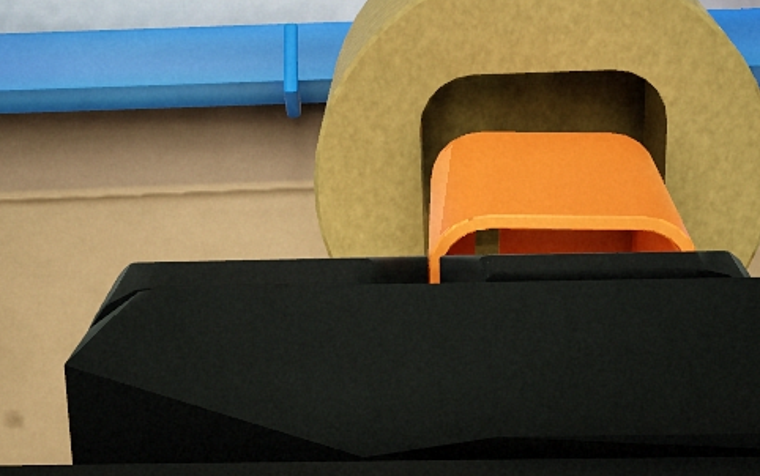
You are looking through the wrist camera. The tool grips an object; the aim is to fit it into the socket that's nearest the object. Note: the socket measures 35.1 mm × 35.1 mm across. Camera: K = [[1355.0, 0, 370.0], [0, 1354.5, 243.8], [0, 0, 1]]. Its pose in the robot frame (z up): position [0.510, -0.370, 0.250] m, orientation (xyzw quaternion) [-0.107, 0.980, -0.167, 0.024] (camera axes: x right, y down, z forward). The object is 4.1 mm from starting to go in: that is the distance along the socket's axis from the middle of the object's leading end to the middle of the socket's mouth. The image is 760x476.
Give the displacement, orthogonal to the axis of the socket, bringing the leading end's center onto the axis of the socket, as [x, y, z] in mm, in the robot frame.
[0.4, -3.8, 3.5]
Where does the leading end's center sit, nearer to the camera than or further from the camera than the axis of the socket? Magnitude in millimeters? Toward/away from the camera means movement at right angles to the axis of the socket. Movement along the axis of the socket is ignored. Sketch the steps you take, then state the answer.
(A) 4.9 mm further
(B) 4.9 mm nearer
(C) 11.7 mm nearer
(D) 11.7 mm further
Leading end at (540, 232), socket at (542, 189)
Gap along the axis ≈ 4.1 mm
Pushed straight in, it lands at (538, 222)
Its miss has a component of 31.4 px further from the camera
Scale that way ≈ 6.35 px/mm
Offset = 31.4 / 6.35 = 4.9 mm
So: A
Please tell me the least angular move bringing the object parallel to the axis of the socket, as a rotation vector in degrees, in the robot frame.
[-1, 0, 0]
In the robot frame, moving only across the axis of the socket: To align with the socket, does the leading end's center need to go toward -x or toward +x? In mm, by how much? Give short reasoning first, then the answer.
Move to the right ≈ 1.6 mm, along [-0.92, -0.36, 0.18]
Move further from the camera ≈ -4.9 mm, along [-0.38, 0.66, -0.65]
x: 1.6 × -0.92 + -4.9 × -0.38 = 0.4 mm
So: +x, 0.4 mm
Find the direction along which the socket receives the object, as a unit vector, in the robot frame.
[0.12, -0.66, -0.74]
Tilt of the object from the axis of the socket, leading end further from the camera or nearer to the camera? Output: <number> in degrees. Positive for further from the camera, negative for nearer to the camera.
1
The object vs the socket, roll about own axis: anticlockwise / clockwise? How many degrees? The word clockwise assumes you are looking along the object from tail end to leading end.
clockwise, 2 degrees
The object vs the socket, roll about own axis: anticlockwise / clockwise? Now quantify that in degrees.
clockwise, 2 degrees
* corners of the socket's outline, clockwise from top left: (417, 76), (669, 67), (660, 295), (425, 301)
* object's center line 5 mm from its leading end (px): (542, 246)
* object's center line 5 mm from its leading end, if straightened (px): (542, 246)
